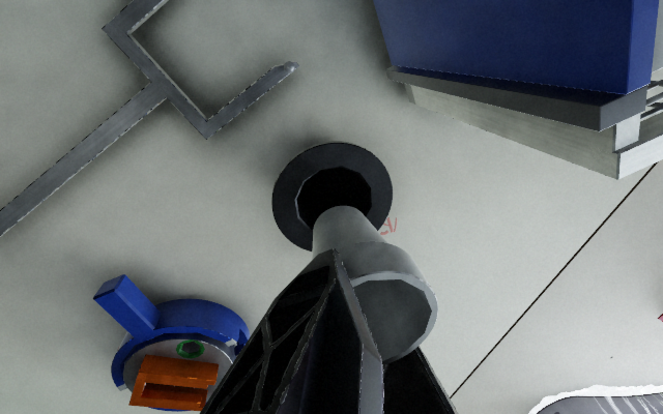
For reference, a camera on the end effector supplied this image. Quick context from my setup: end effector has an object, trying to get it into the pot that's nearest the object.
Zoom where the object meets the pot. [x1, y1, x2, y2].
[210, 100, 470, 360]
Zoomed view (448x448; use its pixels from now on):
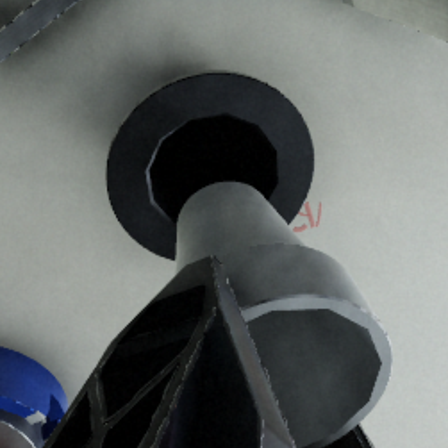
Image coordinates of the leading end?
(224, 222)
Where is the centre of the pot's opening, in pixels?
(213, 177)
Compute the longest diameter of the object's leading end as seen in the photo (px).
96
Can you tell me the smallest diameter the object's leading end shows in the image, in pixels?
80
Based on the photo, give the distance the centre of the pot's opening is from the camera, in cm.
12.7 cm
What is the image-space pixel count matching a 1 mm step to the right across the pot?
4.2
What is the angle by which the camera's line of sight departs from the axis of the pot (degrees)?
28.0
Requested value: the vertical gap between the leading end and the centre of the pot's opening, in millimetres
16.3
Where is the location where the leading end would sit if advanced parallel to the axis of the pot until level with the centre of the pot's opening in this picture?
(210, 188)
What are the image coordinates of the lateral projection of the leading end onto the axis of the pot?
(227, 210)
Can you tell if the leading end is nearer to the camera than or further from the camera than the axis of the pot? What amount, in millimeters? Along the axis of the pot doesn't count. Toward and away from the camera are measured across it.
2.4 mm further
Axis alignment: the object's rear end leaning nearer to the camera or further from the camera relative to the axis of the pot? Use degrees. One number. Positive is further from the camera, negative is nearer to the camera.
1.0
